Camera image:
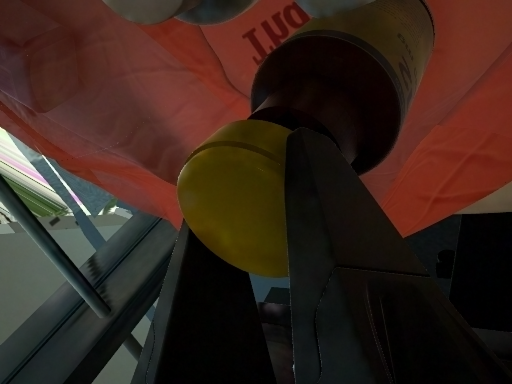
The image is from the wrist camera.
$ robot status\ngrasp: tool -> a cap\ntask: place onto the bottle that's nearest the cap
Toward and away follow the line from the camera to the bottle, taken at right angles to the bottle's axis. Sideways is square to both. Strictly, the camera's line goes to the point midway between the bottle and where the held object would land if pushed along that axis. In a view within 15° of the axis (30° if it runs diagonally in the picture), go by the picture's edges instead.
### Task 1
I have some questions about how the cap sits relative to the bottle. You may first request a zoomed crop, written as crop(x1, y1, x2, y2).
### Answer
crop(150, 60, 380, 290)
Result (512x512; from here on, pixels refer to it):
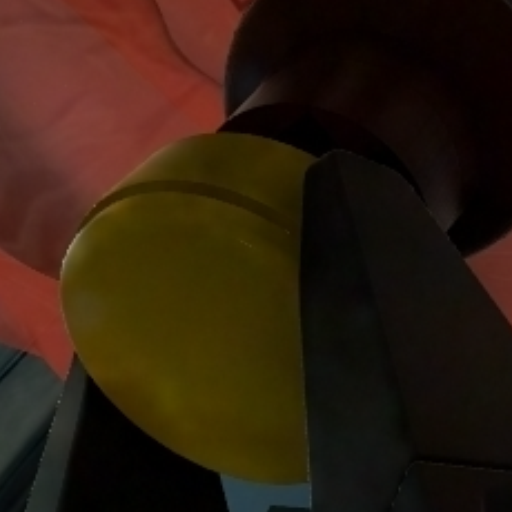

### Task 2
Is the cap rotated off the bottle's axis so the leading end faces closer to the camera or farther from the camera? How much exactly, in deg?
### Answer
1 deg closer

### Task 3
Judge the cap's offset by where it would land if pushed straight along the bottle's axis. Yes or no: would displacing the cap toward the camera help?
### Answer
Yes

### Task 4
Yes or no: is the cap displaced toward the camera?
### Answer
No

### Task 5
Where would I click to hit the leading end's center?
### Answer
(263, 282)

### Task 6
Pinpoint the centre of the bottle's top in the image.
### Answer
(307, 220)

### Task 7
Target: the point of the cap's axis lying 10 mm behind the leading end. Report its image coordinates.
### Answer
(225, 335)

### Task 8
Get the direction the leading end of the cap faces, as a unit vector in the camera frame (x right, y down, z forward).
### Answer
[0.44, -0.60, 0.67]

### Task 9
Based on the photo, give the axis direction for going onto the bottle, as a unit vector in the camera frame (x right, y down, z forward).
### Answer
[0.44, -0.59, 0.68]

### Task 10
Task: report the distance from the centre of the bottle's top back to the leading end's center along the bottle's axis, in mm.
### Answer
10

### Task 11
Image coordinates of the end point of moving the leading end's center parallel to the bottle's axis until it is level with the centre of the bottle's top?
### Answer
(296, 237)

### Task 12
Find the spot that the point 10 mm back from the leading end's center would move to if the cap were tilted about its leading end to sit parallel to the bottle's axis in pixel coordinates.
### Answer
(225, 334)
